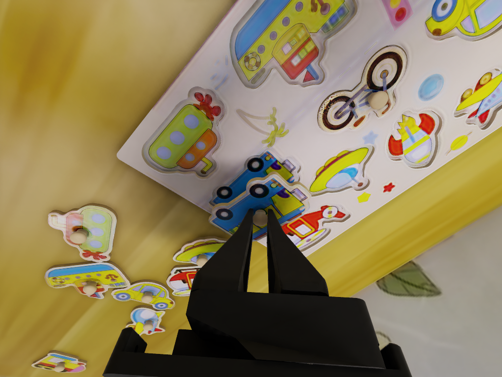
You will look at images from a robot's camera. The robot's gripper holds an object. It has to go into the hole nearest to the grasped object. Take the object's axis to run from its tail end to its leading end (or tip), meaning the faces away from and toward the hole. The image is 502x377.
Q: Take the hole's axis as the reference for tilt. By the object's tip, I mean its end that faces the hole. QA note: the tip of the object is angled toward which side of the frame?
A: Right

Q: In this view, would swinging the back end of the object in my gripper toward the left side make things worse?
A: Yes

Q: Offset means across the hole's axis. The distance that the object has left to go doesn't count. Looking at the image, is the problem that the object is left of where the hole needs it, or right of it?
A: It's left of it.

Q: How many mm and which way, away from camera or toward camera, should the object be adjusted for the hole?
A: 3 mm toward the camera.

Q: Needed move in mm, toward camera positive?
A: 3 mm

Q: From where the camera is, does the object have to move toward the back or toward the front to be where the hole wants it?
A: front

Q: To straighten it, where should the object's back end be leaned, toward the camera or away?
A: It should be leaned toward the camera.

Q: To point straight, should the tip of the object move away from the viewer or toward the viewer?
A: away
